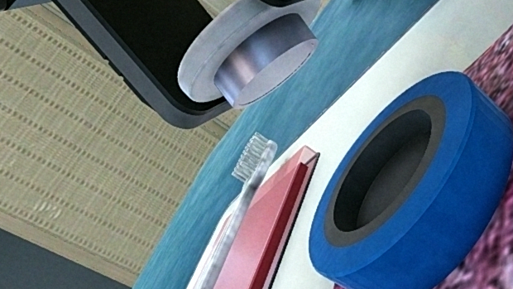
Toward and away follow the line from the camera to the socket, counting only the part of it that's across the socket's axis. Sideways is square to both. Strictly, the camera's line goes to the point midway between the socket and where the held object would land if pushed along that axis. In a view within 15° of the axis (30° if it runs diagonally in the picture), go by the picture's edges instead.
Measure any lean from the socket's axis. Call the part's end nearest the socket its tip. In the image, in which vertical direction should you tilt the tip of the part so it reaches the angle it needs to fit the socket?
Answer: Up
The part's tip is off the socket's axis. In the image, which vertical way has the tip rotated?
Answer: Down
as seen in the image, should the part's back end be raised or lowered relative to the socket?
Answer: it should be lowered.
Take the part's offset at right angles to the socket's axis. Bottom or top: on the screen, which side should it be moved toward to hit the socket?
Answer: bottom
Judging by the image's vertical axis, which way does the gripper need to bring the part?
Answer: Down
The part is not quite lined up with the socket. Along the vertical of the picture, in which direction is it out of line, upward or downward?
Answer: Upward
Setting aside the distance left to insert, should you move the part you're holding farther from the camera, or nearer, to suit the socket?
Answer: Farther
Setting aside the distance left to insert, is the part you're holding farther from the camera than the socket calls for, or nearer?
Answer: Nearer
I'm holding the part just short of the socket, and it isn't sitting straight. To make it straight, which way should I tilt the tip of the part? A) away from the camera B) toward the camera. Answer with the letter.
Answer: A
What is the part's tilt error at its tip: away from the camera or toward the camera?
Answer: The tip is off by 17° toward the camera.
